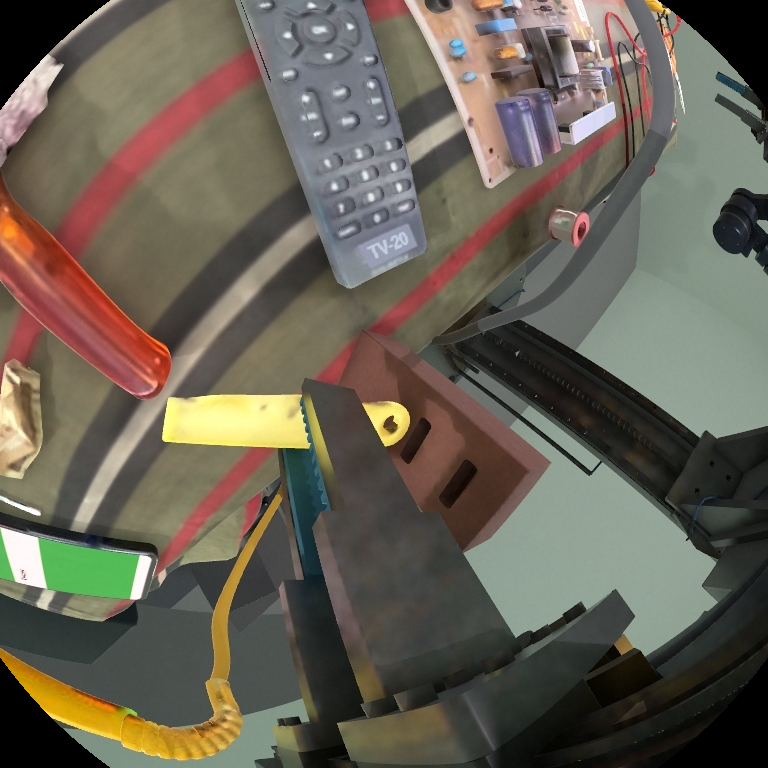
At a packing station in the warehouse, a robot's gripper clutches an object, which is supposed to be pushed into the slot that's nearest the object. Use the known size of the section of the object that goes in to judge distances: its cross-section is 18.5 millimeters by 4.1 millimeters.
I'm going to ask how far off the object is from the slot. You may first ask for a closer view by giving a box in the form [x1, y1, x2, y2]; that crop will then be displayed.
[230, 320, 490, 580]
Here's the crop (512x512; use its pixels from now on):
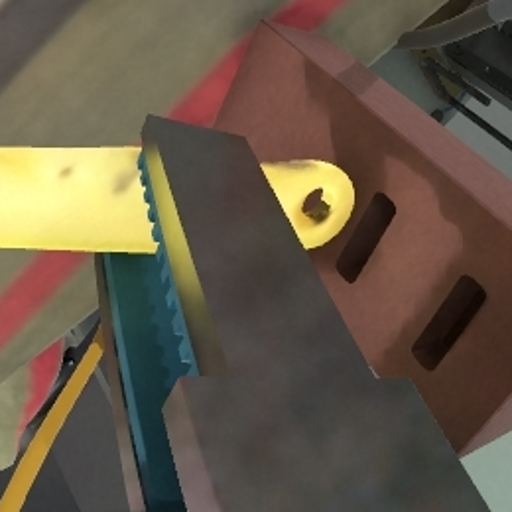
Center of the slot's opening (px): (364, 238)
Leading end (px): (348, 207)
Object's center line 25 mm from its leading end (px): (245, 206)
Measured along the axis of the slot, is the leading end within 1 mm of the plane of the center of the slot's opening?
No
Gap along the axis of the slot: 0.0049 m
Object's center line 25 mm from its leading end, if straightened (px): (252, 204)
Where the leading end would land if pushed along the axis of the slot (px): (363, 207)
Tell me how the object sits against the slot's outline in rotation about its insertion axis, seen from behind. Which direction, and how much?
Counterclockwise, 9 degrees
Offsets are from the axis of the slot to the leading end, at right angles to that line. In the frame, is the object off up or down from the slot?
up
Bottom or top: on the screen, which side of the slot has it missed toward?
top
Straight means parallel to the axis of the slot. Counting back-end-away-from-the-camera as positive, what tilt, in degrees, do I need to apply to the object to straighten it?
-5 degrees
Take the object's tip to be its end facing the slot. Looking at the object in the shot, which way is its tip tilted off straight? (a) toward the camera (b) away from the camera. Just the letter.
a
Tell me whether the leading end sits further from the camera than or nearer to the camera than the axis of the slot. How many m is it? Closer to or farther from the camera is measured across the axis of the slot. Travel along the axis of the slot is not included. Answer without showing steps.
Further, 0.0002 m
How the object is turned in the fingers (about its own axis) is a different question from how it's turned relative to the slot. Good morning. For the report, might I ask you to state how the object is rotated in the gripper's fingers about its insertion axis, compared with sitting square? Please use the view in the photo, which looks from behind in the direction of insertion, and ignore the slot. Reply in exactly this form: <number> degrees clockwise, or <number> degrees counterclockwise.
13 degrees counterclockwise
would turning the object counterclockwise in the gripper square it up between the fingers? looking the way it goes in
no
